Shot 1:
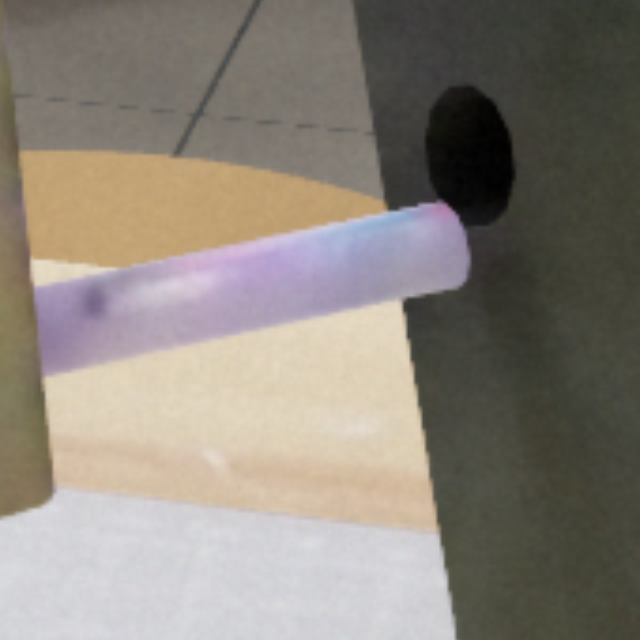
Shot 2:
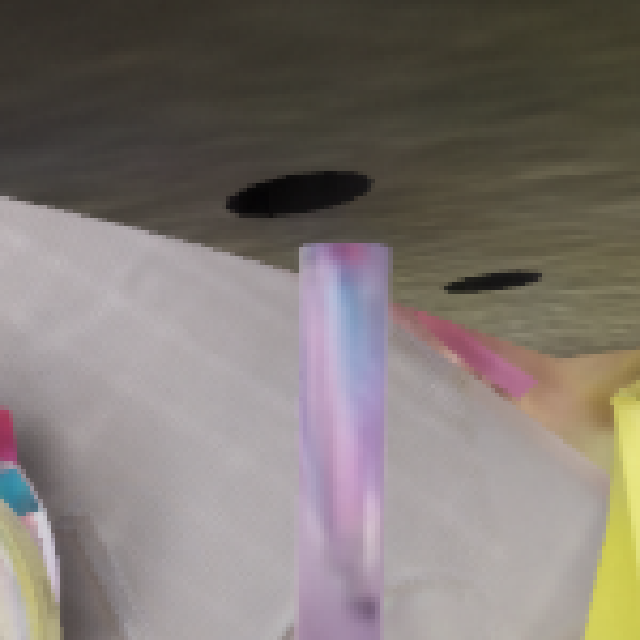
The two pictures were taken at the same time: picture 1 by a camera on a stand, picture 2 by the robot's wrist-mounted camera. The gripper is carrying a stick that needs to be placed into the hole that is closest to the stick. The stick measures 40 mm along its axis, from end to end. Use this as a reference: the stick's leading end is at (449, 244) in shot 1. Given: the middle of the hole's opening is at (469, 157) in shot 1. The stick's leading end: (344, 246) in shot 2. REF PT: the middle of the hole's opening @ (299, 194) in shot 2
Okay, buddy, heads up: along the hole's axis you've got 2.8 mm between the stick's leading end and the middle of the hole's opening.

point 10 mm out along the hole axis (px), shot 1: (334, 184)
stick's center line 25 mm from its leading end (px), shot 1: (70, 327)
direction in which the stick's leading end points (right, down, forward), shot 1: [0.92, -0.20, 0.34]
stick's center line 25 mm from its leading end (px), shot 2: (339, 616)
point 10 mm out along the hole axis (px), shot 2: (322, 346)
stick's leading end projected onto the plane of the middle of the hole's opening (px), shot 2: (338, 207)
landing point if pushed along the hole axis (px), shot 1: (486, 236)
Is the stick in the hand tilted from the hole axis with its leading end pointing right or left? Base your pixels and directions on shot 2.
right
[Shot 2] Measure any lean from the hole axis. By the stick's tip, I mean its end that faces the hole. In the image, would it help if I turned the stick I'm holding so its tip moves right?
No
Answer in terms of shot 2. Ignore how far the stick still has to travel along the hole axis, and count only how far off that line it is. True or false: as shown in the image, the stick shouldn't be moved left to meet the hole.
False
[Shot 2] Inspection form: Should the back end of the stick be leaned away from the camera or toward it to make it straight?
The back end should be leaned 5.1° toward the camera.
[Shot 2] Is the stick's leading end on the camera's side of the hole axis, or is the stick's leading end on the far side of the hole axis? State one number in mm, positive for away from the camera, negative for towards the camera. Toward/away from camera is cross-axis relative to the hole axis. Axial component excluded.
4
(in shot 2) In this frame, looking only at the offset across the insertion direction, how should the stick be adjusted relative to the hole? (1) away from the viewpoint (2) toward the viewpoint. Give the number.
2
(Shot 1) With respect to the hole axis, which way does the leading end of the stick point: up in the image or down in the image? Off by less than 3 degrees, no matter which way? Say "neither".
neither
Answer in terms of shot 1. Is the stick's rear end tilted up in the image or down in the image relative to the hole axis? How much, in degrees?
down, 0.3 degrees
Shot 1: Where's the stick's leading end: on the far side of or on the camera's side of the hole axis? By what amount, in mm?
0 mm
